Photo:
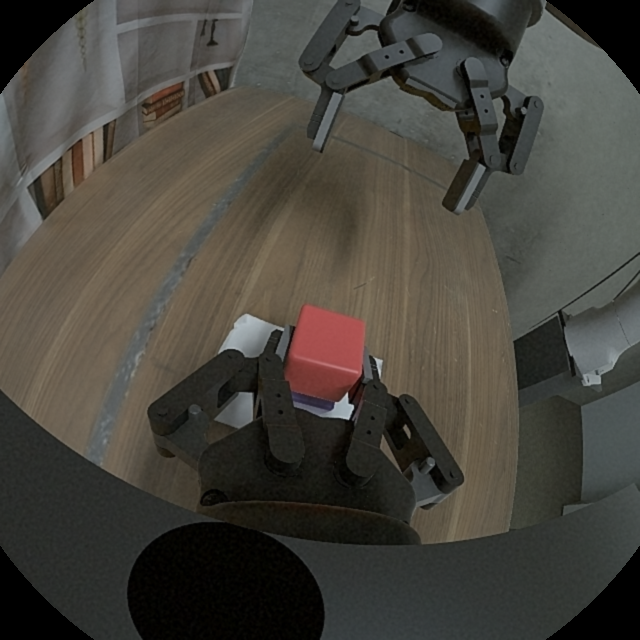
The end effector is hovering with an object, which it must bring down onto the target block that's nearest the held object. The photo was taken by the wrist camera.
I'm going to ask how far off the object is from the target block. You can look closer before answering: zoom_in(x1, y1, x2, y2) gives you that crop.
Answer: zoom_in(230, 320, 370, 460)
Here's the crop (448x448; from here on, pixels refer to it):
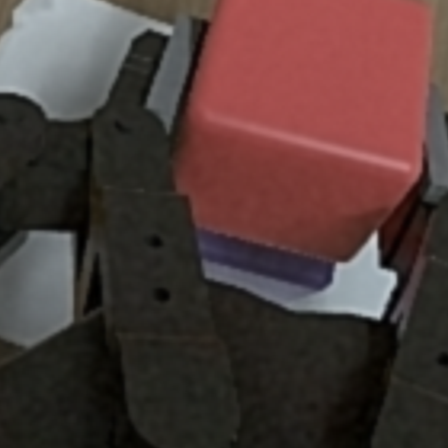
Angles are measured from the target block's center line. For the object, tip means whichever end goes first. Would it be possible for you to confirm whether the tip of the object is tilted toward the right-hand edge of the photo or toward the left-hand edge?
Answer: It is tilted toward the right-hand edge.
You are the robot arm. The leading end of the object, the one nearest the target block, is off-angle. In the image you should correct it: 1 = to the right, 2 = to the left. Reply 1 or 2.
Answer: 2
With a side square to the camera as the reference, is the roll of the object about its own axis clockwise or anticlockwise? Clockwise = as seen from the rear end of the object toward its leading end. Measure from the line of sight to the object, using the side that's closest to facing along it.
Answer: anticlockwise
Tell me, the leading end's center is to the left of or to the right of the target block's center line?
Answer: left
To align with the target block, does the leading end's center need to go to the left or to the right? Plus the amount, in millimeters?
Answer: 3 mm right
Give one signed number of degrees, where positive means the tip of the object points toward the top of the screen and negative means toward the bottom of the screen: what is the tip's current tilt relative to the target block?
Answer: -12.1
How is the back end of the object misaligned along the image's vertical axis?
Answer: Tilted up
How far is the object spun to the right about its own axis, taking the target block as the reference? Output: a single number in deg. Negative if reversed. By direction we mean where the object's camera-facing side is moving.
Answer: -0.1
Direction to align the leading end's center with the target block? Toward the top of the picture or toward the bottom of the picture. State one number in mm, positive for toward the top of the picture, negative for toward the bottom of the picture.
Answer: -1
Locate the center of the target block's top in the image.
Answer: (267, 184)
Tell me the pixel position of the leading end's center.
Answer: (271, 162)
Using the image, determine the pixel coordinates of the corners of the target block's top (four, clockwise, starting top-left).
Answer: (206, 81), (362, 130), (331, 288), (162, 241)
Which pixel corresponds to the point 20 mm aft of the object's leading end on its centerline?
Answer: (294, 114)
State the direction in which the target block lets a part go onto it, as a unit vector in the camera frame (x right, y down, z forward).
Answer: [-0.28, 0.44, 0.85]
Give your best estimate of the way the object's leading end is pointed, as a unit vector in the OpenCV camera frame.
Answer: [-0.24, 0.62, 0.74]
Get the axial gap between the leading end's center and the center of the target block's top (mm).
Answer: 15
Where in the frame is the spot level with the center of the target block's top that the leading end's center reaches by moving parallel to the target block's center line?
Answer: (255, 179)
